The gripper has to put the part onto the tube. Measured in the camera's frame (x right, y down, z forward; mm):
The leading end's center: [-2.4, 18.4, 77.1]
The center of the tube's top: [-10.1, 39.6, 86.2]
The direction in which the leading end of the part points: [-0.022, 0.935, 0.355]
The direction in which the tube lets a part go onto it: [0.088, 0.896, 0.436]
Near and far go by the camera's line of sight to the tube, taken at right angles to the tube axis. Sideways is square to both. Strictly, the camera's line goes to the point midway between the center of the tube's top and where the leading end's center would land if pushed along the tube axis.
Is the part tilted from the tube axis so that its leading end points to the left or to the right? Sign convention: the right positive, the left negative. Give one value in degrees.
-7

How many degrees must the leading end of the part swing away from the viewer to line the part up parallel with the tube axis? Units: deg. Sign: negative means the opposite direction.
4

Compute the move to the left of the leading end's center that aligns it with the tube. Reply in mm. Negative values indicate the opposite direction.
10
